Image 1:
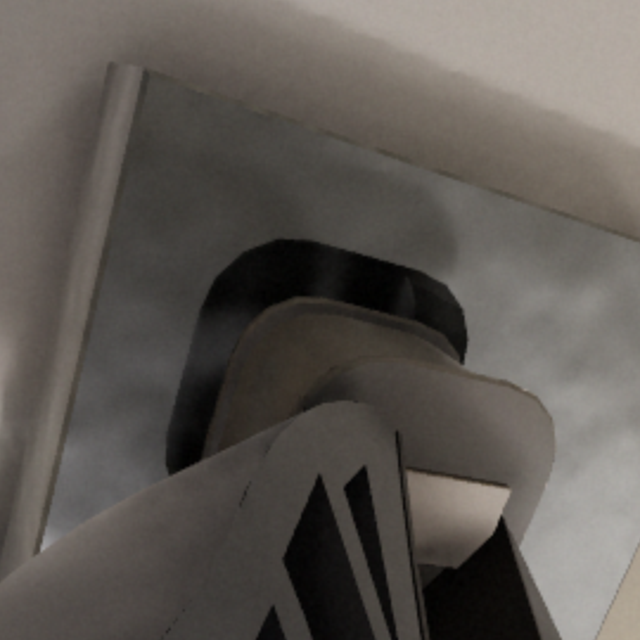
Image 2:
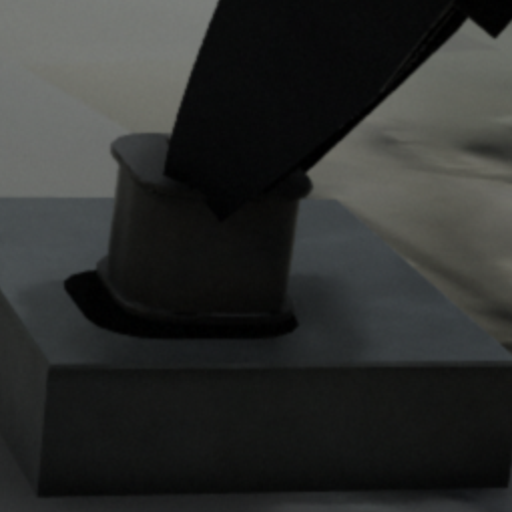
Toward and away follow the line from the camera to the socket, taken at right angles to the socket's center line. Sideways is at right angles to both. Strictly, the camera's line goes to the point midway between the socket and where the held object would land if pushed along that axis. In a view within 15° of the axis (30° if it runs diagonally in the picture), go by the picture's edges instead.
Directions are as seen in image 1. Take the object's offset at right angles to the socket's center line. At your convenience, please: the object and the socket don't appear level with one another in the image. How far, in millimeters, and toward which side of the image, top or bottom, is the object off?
Toward the bottom, 1.5 mm
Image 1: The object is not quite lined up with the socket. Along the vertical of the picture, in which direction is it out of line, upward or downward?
Downward
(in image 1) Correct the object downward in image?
No
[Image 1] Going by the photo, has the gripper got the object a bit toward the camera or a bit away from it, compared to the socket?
A bit away from the camera, 2.6 mm.
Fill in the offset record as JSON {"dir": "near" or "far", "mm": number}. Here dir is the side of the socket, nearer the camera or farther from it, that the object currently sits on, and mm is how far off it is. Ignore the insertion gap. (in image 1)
{"dir": "far", "mm": 2.6}
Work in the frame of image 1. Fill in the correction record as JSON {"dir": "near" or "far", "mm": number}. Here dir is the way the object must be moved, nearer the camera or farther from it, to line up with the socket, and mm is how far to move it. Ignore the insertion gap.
{"dir": "near", "mm": 2.6}
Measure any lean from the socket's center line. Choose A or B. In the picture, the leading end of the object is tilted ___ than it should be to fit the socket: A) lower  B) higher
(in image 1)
B
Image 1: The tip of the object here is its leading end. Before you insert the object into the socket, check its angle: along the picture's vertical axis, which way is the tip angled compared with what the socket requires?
Up
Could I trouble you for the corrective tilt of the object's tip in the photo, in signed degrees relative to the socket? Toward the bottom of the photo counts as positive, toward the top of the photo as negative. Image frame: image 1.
+2.1°
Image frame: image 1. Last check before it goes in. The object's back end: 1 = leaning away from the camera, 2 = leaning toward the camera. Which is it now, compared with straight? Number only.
2
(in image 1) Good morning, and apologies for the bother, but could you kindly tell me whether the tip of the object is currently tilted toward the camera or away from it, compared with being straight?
Away
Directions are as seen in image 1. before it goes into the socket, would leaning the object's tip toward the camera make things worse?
no
